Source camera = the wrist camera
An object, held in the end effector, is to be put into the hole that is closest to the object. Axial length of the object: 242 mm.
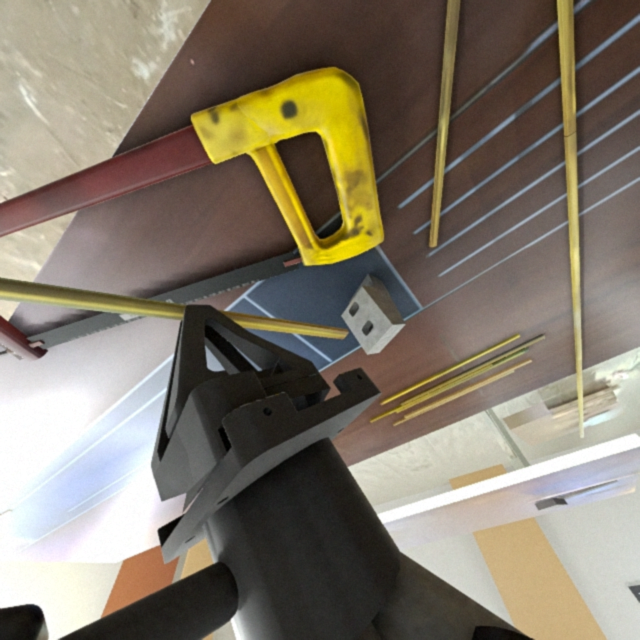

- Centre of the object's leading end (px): [344, 334]
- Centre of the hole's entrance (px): [367, 328]
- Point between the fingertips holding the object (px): [195, 313]
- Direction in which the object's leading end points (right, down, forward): [0.79, 0.13, 0.61]
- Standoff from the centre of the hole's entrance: 33.2 mm
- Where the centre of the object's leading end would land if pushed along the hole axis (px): [369, 332]
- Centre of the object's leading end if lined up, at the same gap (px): [342, 329]
